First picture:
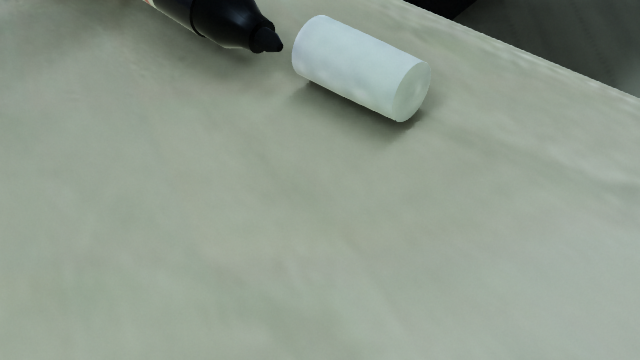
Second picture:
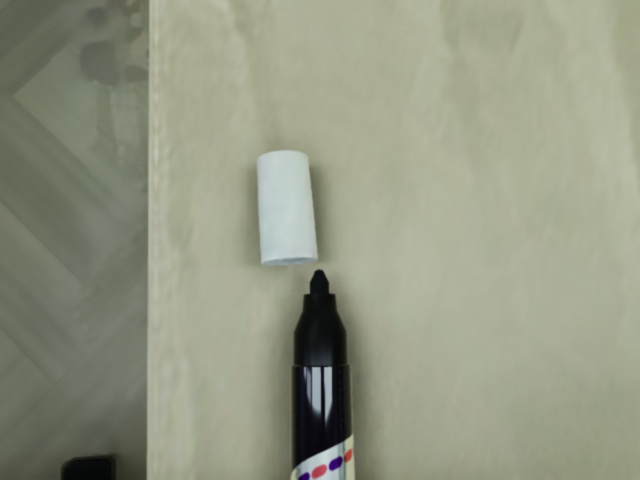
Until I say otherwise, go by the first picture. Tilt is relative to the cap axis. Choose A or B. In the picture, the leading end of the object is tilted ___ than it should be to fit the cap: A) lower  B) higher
A
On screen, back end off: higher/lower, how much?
Higher, 4°
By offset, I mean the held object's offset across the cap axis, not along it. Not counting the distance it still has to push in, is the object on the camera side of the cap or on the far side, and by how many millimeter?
On the camera side, 6.8 mm.
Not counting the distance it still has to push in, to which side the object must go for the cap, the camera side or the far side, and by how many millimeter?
To the far side, 6.8 mm.
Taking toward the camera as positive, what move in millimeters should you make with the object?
-6.8 mm
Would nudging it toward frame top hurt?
No
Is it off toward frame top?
No
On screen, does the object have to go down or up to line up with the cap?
Up
